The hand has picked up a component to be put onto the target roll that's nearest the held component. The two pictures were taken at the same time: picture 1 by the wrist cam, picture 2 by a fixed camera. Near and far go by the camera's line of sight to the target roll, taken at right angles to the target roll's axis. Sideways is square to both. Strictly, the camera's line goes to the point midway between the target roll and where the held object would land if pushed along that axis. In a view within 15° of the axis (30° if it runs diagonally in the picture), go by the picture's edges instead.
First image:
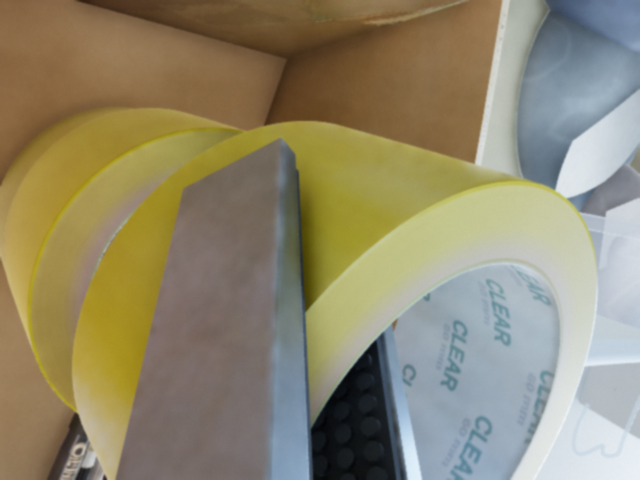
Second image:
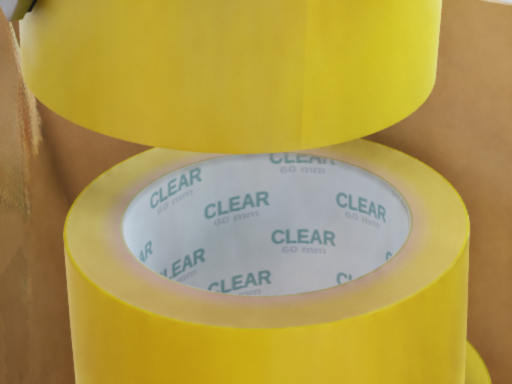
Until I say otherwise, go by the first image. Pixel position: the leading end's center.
[284, 322]
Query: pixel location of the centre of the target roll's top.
[210, 292]
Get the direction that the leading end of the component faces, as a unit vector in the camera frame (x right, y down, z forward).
[-0.60, -0.33, 0.73]
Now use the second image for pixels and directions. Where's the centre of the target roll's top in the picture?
[266, 219]
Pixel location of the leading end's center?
[228, 64]
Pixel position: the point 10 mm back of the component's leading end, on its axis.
[229, 31]
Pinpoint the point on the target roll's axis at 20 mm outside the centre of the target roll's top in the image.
[264, 159]
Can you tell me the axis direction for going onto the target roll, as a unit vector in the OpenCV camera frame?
[0.02, 0.88, 0.48]
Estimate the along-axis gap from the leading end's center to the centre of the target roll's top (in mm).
49
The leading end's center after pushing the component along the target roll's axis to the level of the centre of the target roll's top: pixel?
[233, 214]
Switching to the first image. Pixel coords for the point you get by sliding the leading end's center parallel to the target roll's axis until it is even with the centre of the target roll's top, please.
[214, 266]
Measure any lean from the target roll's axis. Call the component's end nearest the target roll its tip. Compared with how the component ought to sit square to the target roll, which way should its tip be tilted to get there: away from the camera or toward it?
Away from the camera
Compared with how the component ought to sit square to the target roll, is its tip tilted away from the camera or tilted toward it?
Toward it
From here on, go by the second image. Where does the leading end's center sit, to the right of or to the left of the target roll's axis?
left
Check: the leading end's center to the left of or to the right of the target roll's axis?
left
